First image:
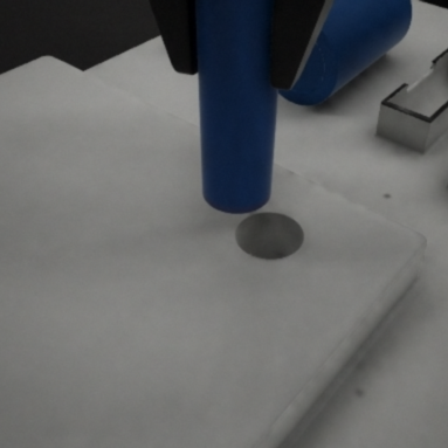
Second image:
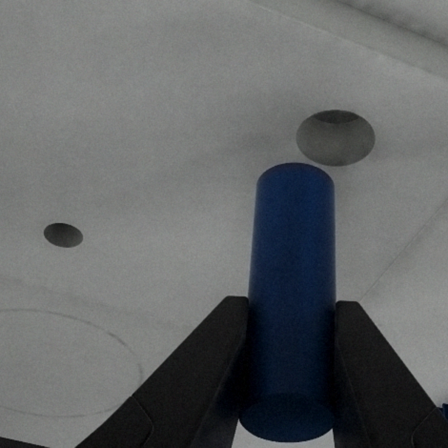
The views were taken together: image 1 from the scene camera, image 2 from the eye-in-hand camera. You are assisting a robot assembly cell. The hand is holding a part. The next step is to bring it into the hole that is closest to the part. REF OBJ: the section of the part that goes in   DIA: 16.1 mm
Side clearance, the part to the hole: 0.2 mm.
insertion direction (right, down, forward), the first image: [-0.03, 0.73, 0.68]
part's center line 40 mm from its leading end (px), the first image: x=237, y=27
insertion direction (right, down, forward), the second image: [0.00, -0.65, 0.76]
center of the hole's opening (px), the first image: x=269, y=234
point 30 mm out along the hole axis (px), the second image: x=333, y=251
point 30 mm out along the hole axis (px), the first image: x=274, y=131
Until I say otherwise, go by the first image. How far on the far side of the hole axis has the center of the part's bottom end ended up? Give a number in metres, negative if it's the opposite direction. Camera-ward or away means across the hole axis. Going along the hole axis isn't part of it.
0.0005
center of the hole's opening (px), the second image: x=335, y=139
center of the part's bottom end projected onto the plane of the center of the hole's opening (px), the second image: x=298, y=142
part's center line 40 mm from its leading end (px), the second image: x=287, y=365
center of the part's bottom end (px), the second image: x=295, y=187
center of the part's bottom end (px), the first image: x=236, y=192
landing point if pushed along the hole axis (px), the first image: x=237, y=232
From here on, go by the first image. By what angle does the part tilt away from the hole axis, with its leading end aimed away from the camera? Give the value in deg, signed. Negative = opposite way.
1
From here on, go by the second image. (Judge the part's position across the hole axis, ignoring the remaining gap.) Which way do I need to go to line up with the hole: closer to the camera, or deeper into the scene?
Closer to the camera.
